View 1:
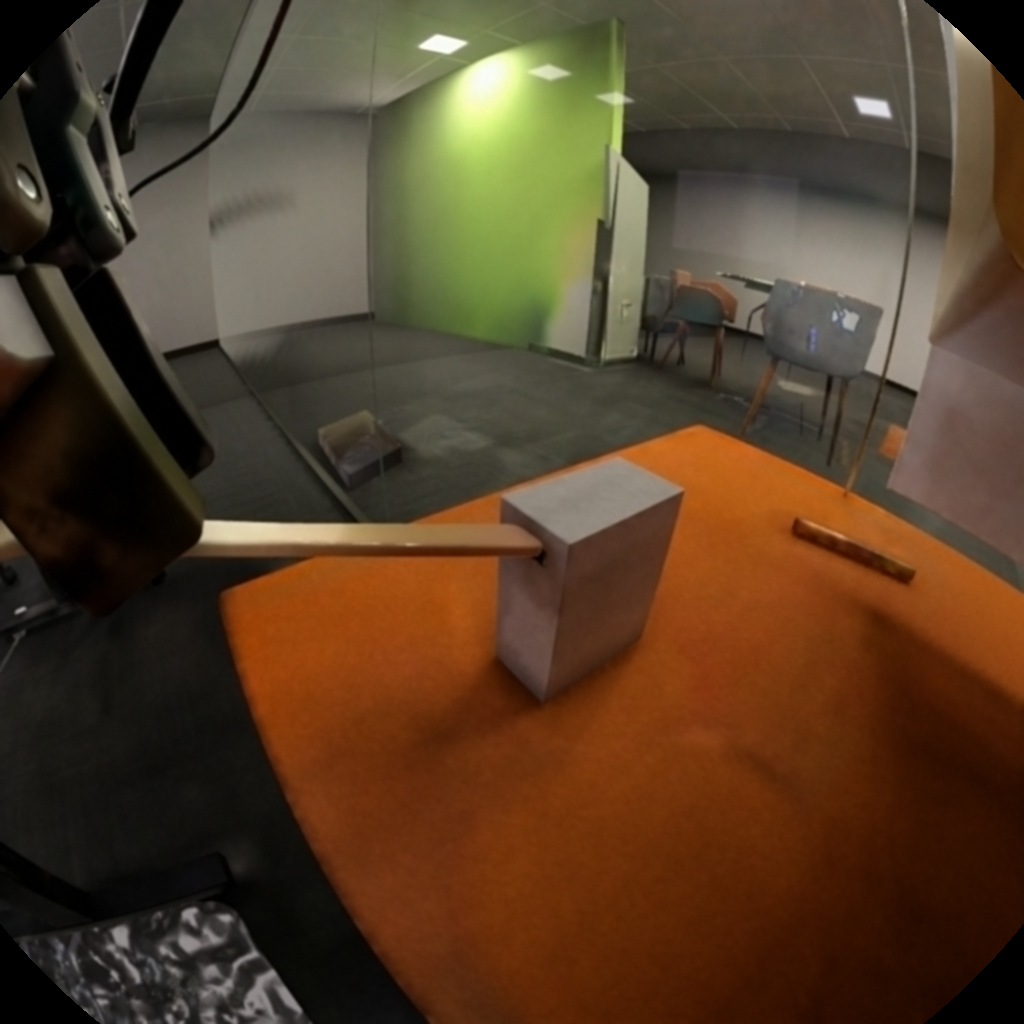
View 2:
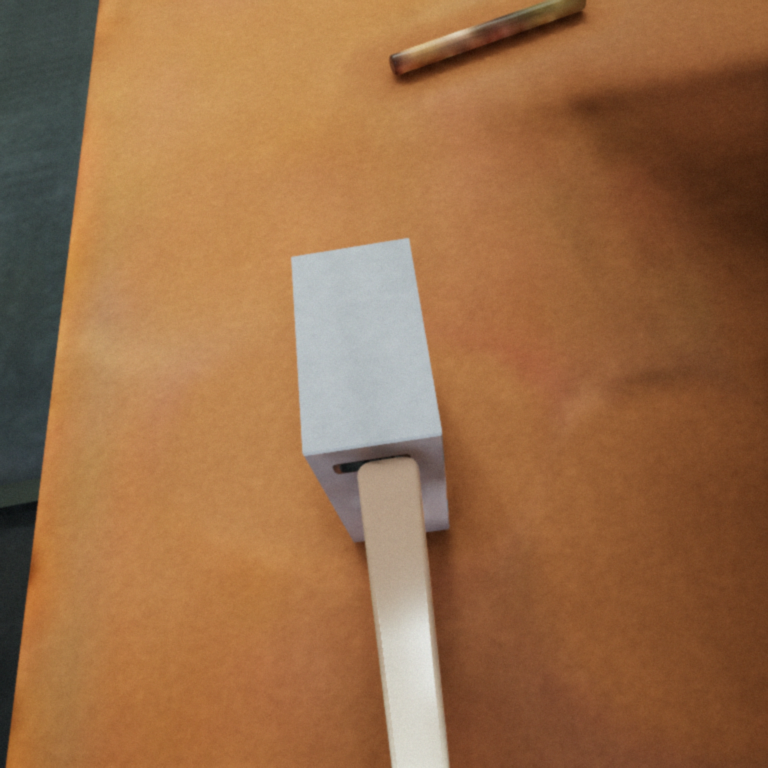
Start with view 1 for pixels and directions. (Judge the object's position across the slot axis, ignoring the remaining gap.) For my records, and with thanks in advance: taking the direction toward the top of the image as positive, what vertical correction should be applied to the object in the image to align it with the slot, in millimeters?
-1.2 mm
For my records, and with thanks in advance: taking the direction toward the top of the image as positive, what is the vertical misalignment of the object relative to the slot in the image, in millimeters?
+1.2 mm
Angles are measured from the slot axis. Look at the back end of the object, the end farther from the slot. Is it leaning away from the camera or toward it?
Toward it
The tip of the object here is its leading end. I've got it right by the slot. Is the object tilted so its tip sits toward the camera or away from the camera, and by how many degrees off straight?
Tip away from the camera, 16°
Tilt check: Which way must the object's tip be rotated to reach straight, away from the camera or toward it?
The tip must be rotated 16° toward the camera.
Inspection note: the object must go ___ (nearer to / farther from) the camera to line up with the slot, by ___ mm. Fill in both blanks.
Farther from, 5.6 mm
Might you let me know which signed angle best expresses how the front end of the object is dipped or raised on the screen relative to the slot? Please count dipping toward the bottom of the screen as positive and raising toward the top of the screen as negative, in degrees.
+15°
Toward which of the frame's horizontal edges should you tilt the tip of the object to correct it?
Toward the top edge
